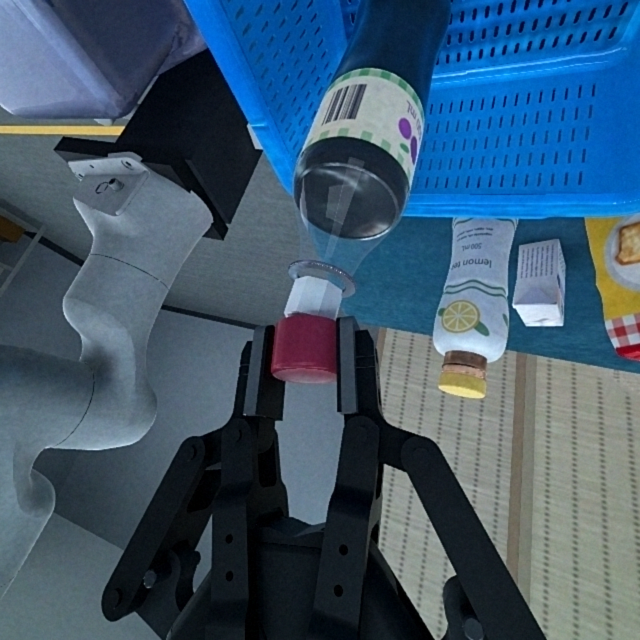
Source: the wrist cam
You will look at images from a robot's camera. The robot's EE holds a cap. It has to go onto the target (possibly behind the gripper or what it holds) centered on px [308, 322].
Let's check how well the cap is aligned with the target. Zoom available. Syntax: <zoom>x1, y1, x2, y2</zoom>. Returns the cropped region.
<zoom>250, 290, 370, 410</zoom>
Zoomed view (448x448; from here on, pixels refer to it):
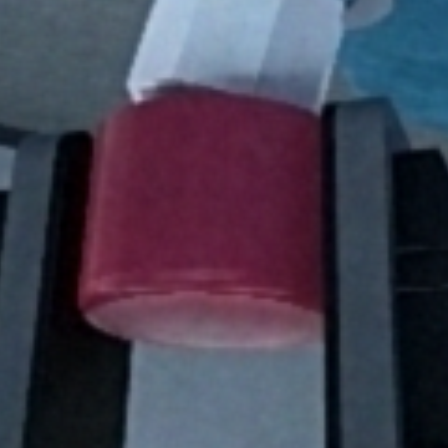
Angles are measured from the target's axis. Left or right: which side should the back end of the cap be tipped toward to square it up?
Left
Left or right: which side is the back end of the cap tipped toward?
Right
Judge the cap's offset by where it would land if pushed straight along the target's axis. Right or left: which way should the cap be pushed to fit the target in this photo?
It should be pushed to the left.
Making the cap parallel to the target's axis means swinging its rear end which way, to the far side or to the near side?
far side
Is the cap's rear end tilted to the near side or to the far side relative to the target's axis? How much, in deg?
near side, 8°
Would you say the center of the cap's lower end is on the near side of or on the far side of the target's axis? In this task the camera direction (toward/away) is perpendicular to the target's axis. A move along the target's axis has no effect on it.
near side
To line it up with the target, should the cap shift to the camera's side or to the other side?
the other side
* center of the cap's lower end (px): [223, 147]
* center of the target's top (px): [219, 120]
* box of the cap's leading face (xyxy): [95, 92, 350, 192]
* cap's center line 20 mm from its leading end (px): [213, 317]
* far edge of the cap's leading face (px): [212, 191]
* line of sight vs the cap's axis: 67°
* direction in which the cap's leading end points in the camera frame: [0.04, -0.91, 0.42]
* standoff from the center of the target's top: 5 mm
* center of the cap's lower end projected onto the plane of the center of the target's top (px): [235, 107]
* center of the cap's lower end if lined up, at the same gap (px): [207, 158]
